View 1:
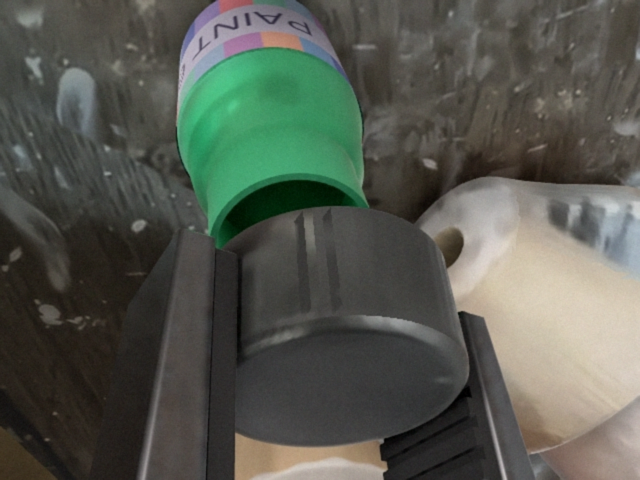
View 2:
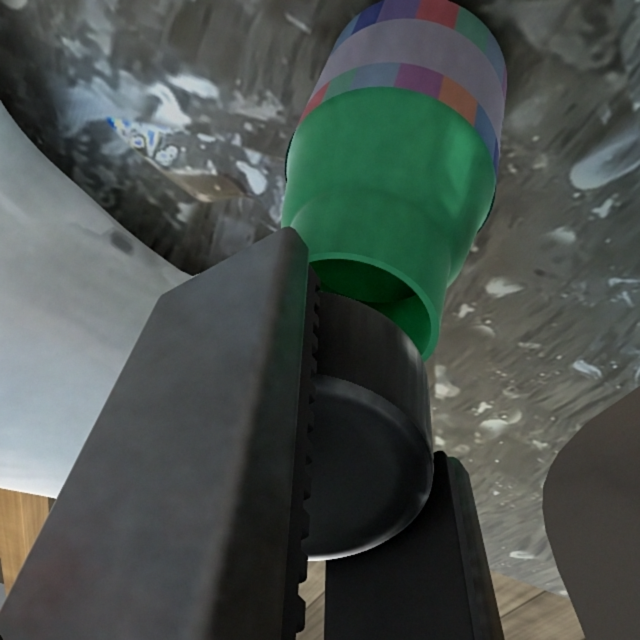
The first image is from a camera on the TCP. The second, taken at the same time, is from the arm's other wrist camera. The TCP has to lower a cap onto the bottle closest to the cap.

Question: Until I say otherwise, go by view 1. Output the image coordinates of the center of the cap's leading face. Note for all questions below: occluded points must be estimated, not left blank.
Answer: (325, 288)
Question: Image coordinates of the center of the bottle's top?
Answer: (293, 245)
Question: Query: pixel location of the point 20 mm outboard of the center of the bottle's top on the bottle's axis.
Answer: (311, 330)
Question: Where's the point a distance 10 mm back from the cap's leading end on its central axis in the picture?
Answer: (331, 347)
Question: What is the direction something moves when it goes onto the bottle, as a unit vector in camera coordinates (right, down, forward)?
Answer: [-0.16, -0.60, 0.78]
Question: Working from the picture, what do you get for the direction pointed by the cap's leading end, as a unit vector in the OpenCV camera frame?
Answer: [-0.08, -0.76, 0.65]
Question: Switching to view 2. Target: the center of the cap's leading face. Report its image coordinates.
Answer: (304, 389)
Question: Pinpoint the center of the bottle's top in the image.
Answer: (349, 322)
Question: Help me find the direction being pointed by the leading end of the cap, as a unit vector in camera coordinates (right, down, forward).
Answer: [0.05, -0.59, 0.80]
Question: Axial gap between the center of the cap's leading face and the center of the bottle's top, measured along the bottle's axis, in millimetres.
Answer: 14 mm
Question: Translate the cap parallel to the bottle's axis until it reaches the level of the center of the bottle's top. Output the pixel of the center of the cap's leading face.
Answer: (325, 322)
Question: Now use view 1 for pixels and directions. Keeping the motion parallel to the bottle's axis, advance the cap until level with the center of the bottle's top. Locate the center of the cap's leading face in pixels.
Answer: (311, 231)
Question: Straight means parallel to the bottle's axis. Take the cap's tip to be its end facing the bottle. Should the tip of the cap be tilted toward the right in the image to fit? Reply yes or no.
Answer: no
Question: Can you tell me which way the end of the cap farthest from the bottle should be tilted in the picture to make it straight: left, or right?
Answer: Right
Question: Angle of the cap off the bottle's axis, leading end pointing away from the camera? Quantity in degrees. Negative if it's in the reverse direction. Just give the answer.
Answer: -11
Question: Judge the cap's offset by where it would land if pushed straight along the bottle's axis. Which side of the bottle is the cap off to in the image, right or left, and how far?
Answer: Right, 3 mm
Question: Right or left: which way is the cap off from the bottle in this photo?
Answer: It's off to the right.
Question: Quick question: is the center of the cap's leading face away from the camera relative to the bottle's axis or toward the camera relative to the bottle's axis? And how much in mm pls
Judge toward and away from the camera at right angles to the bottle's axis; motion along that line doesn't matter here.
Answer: 2 mm toward
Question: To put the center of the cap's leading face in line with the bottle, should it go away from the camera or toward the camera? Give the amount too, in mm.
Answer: 2 mm away
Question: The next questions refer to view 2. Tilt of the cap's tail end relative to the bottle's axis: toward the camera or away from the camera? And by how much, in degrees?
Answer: 10° toward
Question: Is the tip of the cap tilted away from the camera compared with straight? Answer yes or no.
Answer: yes
